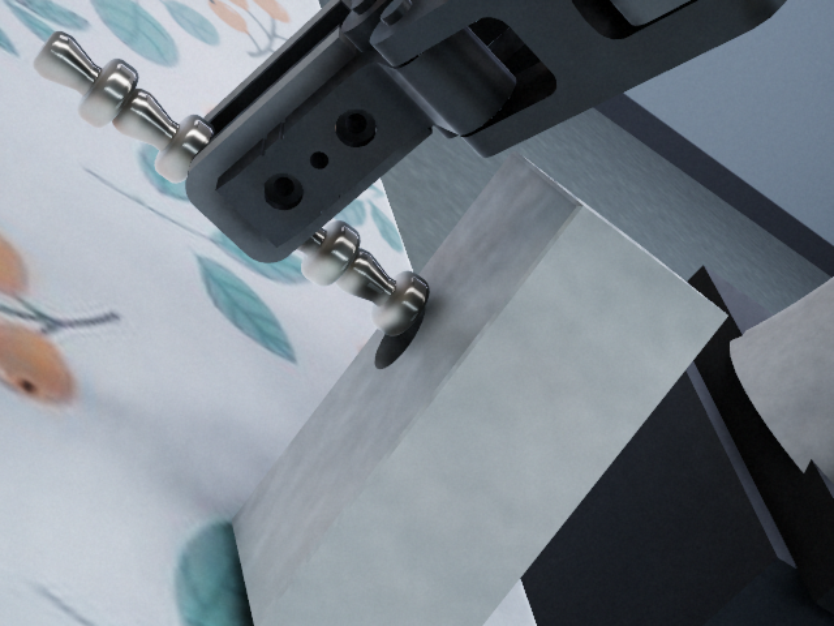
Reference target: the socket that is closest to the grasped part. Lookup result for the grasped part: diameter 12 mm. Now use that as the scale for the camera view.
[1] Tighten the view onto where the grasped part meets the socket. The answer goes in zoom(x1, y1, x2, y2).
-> zoom(270, 170, 550, 450)
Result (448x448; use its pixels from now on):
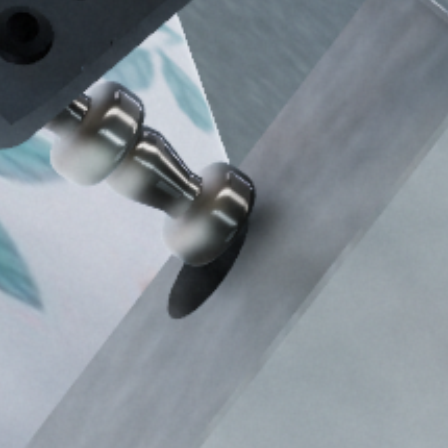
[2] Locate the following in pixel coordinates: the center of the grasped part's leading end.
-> [227, 227]
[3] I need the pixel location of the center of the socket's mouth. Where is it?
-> [207, 264]
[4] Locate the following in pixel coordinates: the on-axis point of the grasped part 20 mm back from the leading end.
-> [87, 126]
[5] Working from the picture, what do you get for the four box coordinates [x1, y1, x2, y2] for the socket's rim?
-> [167, 210, 248, 319]
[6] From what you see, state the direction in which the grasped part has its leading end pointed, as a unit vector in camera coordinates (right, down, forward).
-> [0.77, 0.55, 0.32]
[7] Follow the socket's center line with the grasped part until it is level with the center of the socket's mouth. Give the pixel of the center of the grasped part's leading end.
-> [237, 234]
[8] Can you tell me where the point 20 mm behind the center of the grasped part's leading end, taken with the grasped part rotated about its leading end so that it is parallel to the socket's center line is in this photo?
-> [86, 128]
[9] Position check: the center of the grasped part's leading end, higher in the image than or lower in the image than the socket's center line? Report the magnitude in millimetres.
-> higher, 4.7 mm
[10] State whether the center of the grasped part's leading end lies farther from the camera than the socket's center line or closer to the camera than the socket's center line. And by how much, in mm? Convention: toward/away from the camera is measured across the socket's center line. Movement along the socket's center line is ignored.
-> closer, 2.6 mm
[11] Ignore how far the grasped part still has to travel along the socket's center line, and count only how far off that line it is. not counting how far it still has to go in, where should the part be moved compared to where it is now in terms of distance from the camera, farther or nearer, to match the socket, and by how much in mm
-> farther, 2.6 mm
